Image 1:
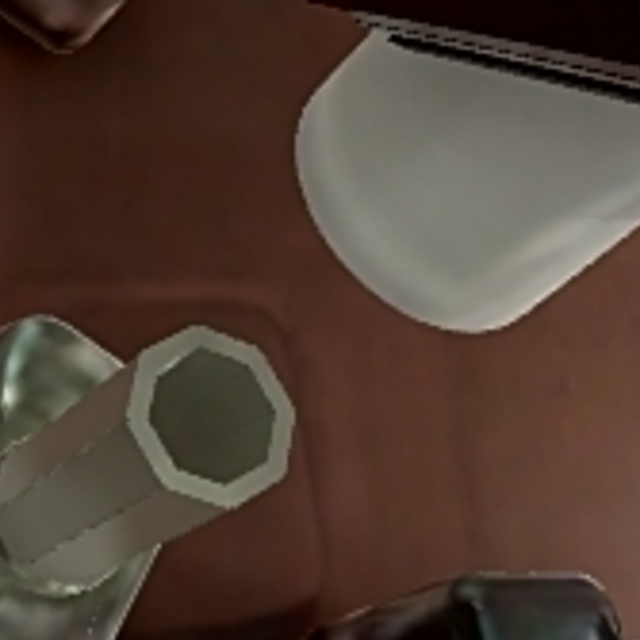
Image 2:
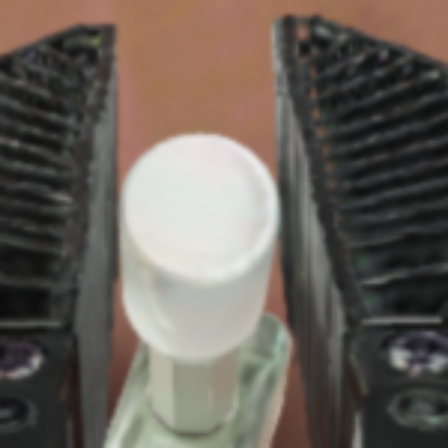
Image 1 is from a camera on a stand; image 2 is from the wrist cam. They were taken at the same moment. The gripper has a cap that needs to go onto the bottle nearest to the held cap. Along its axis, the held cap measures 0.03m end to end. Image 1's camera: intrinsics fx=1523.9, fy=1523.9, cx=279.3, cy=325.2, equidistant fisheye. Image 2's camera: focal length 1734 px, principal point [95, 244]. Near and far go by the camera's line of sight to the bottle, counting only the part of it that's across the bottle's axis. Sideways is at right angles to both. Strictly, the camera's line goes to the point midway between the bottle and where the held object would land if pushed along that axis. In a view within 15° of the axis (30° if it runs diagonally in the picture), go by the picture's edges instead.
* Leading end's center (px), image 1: [427, 195]
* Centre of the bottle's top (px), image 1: [212, 415]
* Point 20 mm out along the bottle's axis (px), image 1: [382, 309]
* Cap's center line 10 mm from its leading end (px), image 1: [540, 93]
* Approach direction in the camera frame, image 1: [-0.49, 0.33, 0.81]
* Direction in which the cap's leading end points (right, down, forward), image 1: [-0.49, 0.44, 0.75]
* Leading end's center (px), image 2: [193, 290]
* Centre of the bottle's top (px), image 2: [193, 322]
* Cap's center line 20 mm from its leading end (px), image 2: [197, 237]
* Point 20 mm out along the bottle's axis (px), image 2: [194, 257]
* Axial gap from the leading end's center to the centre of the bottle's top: 23.4 mm
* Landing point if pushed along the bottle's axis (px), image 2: [193, 363]
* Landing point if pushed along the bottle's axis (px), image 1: [226, 337]

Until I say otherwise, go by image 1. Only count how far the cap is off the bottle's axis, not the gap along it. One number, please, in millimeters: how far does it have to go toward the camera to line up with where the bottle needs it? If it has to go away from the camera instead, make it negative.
+4.3 mm

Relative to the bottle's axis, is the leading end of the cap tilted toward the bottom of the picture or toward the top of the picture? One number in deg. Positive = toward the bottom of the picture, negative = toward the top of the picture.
5.4

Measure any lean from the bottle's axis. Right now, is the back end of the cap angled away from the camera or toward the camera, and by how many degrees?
Away from the camera, 4.8 degrees

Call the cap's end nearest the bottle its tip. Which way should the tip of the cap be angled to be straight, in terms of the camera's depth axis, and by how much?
Away from the camera, 4.8°

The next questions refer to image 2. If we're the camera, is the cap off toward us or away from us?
toward us

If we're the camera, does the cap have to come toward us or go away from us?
away from us
